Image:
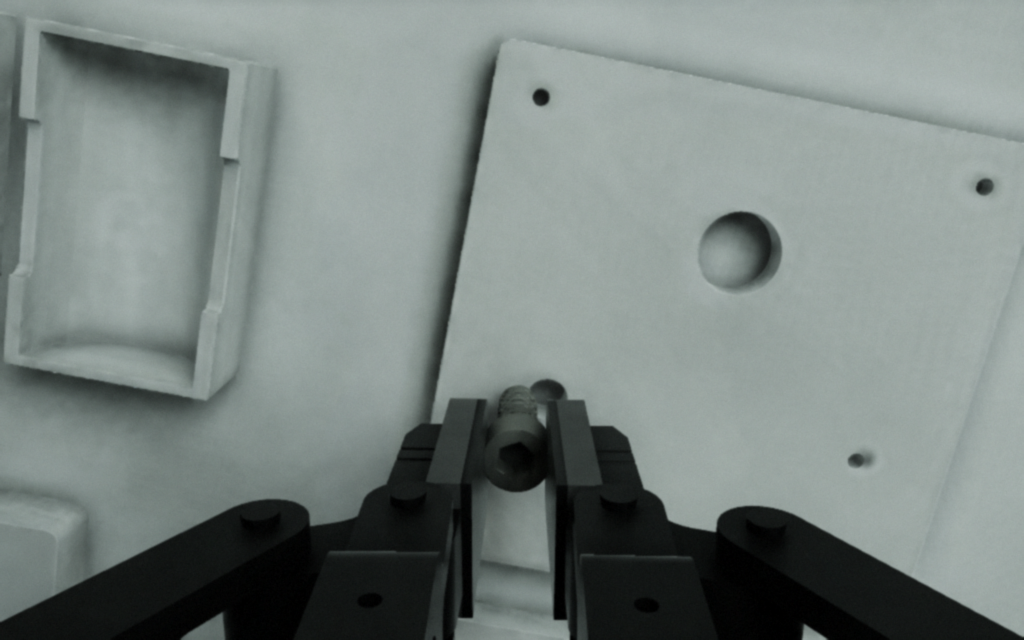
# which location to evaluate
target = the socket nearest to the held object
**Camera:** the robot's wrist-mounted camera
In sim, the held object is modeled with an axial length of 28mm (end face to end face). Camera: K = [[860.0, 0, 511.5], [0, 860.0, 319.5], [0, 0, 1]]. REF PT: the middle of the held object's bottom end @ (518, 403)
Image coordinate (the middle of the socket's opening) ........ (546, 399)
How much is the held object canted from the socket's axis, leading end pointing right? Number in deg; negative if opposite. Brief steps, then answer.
Leading end at (518, 403)
20 mm back along its center line: (516, 443)
If it were straight, that would be at (518, 437)
The difference has a component of 1.6 px left
At about 5.41 px/mm, that's 1.6 / 5.41 = 0.3 mm
Its back end leans asin(0.3 / 20) = 1° that way, so its leading end points right
Final answer: 1

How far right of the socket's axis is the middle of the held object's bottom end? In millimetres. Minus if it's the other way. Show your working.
Leading end at (518, 403), socket at (546, 399)
Gap along the axis ≈ 3.2 mm
Pushed straight in, it lands at (518, 398)
Its miss has a component of 28.4 px left
Scale that way ≈ 4.74 px/mm
Offset = 28.4 / 4.74 = 6.0 mm
Final answer: -6.0

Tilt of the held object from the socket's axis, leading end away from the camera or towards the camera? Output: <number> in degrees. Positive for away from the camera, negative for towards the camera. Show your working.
If it were straight, the held object would be seen about 19° from end-on
It's seen about 22° from end-on
Its back end leans 22 - 19 = 3° away from the camera, so its leading end points towards the camera
Final answer: -3
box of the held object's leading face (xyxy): [499, 385, 537, 420]
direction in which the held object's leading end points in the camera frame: [0.02, -0.28, 0.96]
